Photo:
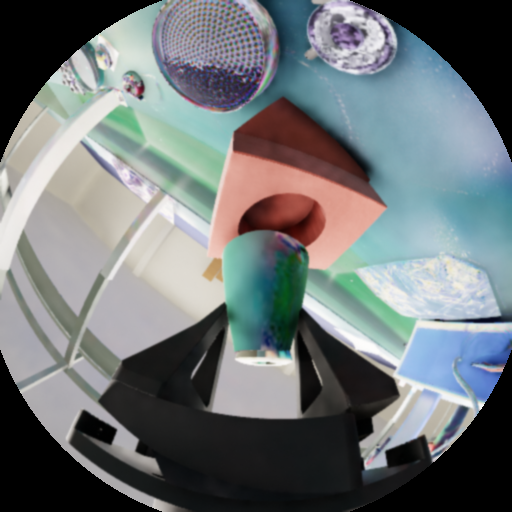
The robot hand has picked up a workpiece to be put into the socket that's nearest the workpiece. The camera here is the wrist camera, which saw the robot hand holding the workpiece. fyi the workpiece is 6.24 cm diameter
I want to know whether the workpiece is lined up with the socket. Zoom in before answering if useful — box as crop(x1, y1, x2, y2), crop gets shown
crop(180, 170, 460, 450)
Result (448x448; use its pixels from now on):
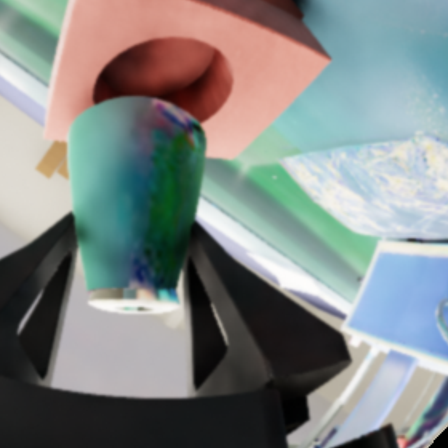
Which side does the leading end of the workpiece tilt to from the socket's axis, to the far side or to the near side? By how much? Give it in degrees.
6° to the far side
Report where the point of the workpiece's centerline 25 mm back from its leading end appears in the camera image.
(134, 189)
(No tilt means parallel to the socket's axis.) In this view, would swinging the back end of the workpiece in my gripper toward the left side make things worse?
Yes
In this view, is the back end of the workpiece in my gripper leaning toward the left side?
Yes
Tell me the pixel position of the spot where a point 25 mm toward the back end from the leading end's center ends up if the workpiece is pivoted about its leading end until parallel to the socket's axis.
(143, 191)
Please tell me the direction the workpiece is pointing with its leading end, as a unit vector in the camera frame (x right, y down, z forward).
[0.06, -0.77, 0.64]
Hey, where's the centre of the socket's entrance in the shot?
(165, 94)
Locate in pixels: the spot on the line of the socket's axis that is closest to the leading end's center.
(170, 118)
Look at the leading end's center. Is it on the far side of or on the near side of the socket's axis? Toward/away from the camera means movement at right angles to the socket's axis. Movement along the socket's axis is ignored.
Far side
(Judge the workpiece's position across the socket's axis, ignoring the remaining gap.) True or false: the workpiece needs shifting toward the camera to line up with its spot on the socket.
True
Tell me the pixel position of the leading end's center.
(136, 141)
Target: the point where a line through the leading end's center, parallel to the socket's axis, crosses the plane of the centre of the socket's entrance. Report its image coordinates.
(133, 118)
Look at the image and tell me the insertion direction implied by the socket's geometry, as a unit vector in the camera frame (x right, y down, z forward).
[-0.08, -0.82, 0.57]
